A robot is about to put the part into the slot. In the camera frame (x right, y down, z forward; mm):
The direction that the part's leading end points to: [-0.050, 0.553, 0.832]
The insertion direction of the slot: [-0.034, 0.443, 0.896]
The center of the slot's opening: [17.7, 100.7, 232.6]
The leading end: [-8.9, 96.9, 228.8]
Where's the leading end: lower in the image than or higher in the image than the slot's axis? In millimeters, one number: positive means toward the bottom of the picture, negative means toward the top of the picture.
-1.7

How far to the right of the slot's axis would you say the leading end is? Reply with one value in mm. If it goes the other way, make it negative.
-26.7

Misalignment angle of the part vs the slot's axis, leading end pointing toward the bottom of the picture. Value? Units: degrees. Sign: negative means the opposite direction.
7

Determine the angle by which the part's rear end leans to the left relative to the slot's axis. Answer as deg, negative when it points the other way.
-1
